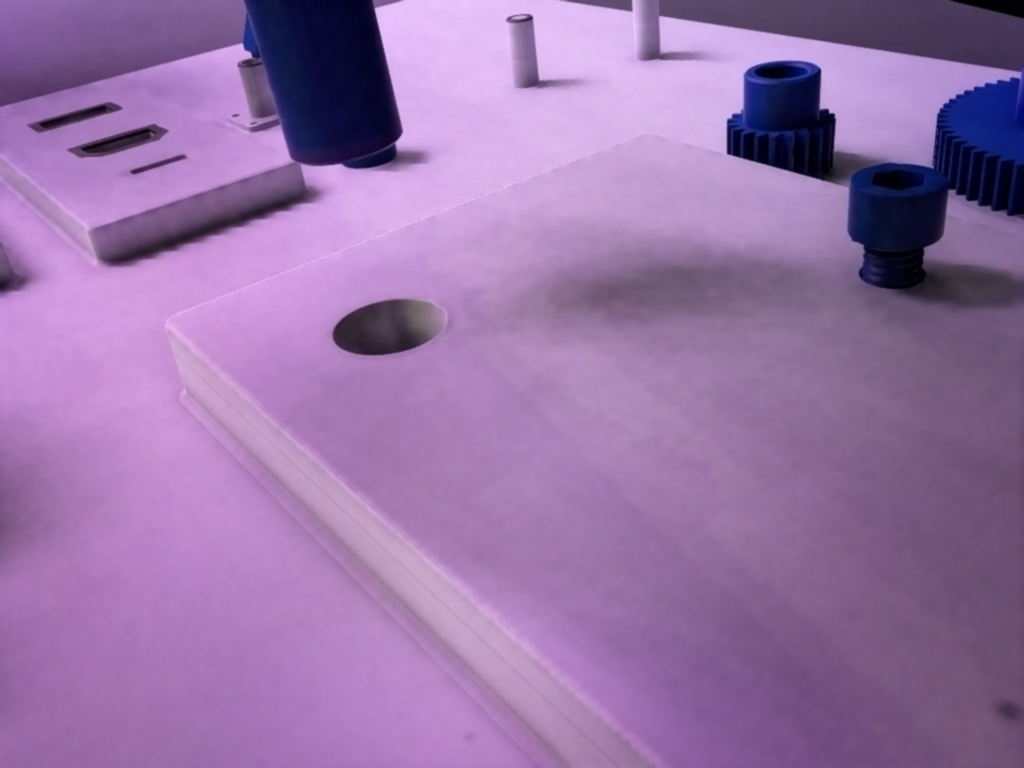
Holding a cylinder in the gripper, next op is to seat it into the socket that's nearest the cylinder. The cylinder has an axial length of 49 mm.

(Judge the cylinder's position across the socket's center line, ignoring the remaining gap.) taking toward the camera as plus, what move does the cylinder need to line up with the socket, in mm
+3.7 mm
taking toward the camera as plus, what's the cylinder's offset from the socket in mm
-3.7 mm
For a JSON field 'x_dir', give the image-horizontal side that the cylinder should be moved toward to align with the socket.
right
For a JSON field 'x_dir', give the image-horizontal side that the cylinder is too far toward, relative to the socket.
left
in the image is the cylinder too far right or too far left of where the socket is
too far left
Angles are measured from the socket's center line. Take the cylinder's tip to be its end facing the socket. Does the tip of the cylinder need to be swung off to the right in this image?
No.
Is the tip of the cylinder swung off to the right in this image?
Yes.
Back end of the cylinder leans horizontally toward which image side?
Left
